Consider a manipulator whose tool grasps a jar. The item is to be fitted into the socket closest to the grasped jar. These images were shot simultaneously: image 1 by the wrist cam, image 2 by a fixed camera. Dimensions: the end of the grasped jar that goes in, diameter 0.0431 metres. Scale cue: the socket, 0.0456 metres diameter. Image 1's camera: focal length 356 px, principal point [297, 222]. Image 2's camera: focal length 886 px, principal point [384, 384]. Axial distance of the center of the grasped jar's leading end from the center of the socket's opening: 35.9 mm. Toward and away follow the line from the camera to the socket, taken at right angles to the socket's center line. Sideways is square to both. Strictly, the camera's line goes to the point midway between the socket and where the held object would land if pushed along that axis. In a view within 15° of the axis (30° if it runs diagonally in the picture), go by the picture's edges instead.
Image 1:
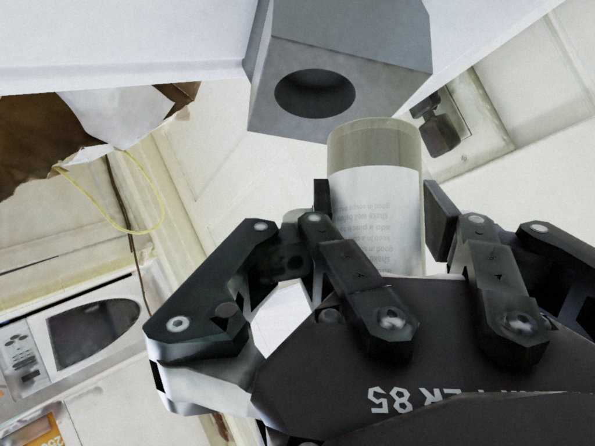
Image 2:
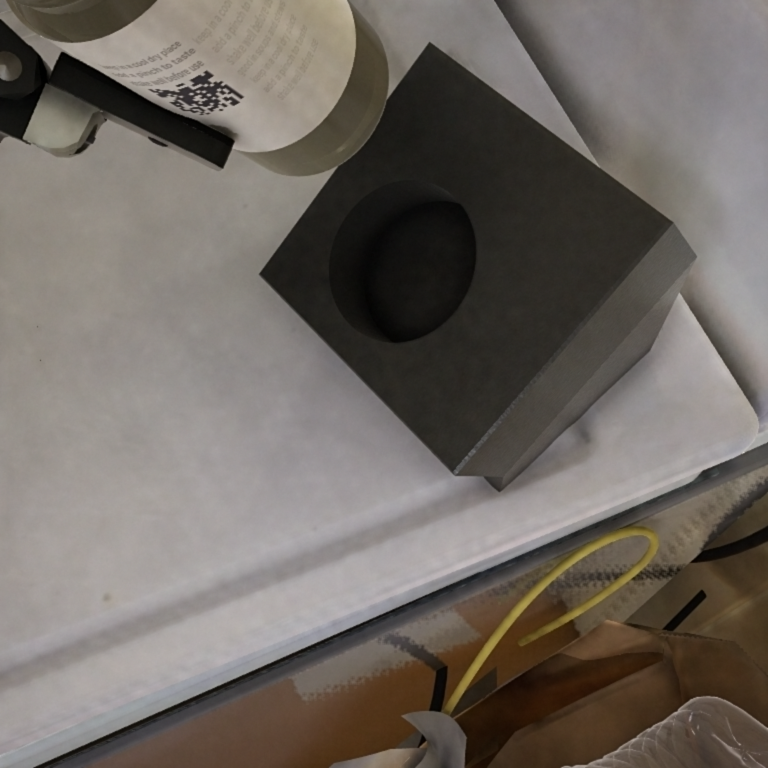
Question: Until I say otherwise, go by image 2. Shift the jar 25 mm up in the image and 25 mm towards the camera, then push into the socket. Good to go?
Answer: Not yet. That move goes the wrong way. Swing the jar's rear end 5 degrees away from the camera, pivoting on its leading end. Shift the jar 25 mm down in the image and 25 mm towards the camera. Then slide it straight in.
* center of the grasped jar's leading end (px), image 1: [372, 135]
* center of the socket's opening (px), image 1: [314, 96]
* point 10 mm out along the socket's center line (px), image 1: [314, 112]
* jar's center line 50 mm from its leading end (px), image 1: [374, 240]
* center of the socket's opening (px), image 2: [399, 260]
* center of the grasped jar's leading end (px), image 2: [312, 94]
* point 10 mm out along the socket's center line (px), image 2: [382, 252]
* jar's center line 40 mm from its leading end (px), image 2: [224, 21]
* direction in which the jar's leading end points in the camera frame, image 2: [0.38, 0.07, 0.92]
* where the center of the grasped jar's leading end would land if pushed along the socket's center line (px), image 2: [380, 142]
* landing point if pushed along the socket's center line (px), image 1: [372, 71]
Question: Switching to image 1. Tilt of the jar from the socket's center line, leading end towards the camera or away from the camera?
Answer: towards
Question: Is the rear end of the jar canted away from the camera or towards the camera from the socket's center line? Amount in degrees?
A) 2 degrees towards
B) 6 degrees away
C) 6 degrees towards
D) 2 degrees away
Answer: B
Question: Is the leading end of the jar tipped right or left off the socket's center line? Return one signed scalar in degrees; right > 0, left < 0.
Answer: -1
